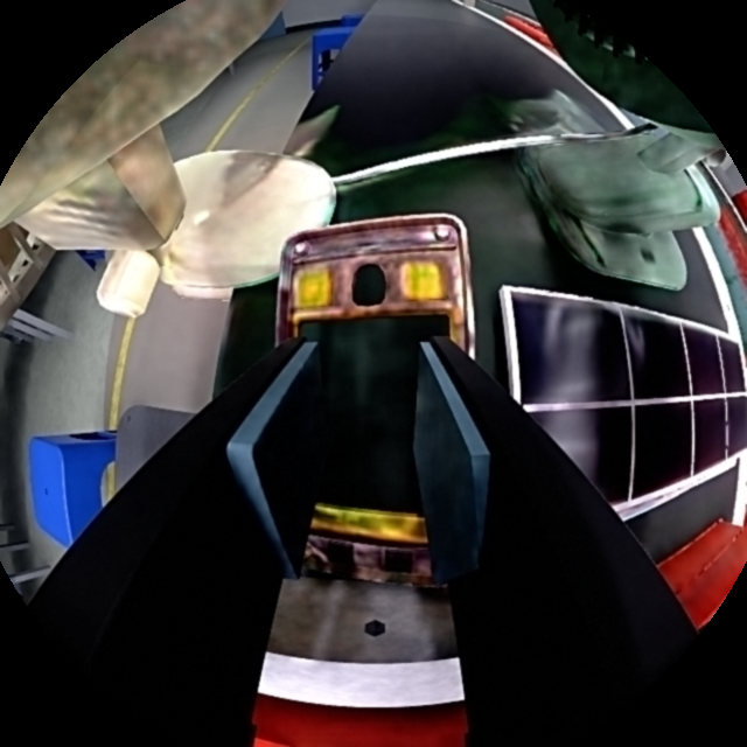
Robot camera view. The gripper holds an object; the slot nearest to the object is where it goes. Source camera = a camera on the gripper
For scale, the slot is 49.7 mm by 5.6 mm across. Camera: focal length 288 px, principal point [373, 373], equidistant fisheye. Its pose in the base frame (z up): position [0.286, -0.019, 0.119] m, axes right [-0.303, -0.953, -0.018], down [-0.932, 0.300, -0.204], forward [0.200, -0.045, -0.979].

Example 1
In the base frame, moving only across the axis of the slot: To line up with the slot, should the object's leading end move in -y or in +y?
-y
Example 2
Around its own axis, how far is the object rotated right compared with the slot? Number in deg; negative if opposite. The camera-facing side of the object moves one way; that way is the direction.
-12.9
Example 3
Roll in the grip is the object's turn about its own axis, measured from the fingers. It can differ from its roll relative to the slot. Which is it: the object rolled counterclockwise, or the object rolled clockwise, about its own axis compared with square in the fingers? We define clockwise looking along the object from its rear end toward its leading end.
Clockwise
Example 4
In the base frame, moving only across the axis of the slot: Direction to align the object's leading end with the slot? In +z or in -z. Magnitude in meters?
-z, 0.0029 m
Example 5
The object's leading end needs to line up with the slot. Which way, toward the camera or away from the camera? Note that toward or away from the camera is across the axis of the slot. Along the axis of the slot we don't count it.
Away
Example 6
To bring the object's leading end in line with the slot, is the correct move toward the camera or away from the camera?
Away
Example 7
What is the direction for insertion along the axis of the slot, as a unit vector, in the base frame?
[-0.91, 0.28, -0.31]
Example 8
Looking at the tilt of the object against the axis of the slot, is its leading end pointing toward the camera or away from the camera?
Toward
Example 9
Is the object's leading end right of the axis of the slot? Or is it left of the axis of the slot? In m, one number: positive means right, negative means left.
-0.0019
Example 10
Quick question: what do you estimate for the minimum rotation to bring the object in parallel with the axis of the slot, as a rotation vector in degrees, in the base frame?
[-2, -7, 1]
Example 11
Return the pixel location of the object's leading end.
[369, 575]
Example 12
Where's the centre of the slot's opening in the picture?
[375, 574]
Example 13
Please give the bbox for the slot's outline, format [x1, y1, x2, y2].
[290, 563, 461, 575]
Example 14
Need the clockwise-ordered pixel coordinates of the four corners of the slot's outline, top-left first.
[295, 563], [457, 563], [461, 575], [290, 575]
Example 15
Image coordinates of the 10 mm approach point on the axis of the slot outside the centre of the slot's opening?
[375, 550]
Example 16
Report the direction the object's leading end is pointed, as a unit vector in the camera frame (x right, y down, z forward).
[0.00, 1.00, -0.01]
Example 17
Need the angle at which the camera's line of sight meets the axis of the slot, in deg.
44.0 degrees
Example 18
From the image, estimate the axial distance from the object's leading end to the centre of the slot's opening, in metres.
0.0026 m
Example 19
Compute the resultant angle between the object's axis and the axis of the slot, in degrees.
6.9 degrees
